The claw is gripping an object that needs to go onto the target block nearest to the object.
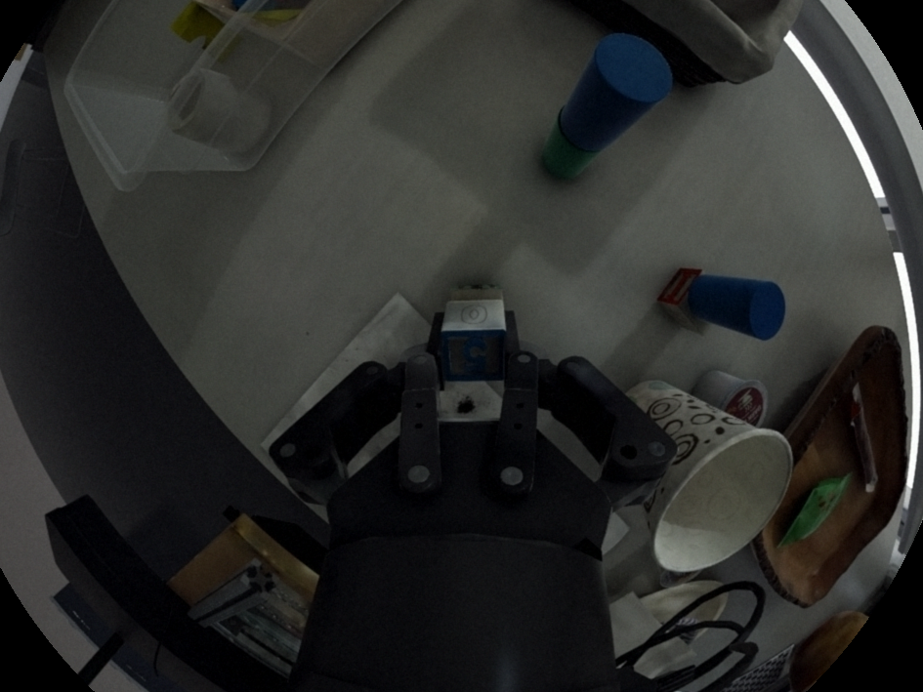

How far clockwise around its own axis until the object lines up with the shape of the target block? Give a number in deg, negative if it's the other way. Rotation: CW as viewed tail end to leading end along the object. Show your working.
Across its leading end, its midline runs from [448, 325] to [503, 324]
Matched to the target block, that would run from [448, 325] to [503, 323]
So it's rolled about 1° clockwise
So: -1
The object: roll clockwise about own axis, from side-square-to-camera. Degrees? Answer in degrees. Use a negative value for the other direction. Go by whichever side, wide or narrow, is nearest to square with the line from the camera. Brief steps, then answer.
Across its leading end, its midline runs from [448, 325] to [503, 324]
Square to the camera, that would run from [448, 323] to [503, 325]
So it's rolled about 4° counterclockwise
So: -4
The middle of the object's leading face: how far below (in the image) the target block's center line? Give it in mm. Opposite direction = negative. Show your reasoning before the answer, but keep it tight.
Leading end at [475, 324], target block at [477, 316]
Gap along the axis ≈ 8.0 mm
Pushed straight on, it lands at [476, 322]
Its miss has a component of 6.0 px down in the image
Scale that way ≈ 1.77 px/mm
Offset = 6.0 / 1.77 = 3.4 mm
So: 3.4
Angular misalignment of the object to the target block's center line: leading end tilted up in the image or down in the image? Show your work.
Leading end at [475, 324]
20 mm back along its center line: [475, 346]
If it were straight, that would be at [474, 332]
The difference has a component of 14.7 px down in the image
At about 2.02 px/mm, that's 14.7 / 2.02 = 7.3 mm
Its tail end leans asin(7.3 / 20) = 21° that way, so its leading end points up in the image
So: up
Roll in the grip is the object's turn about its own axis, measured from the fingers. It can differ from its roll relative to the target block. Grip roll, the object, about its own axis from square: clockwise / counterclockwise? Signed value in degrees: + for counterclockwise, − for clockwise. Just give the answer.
0
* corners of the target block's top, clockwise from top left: [449, 290], [502, 288], [504, 341], [452, 343]
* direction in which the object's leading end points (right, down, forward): [0.08, -0.53, 0.85]
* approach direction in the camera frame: [0.09, -0.18, 0.98]
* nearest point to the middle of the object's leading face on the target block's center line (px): [476, 318]
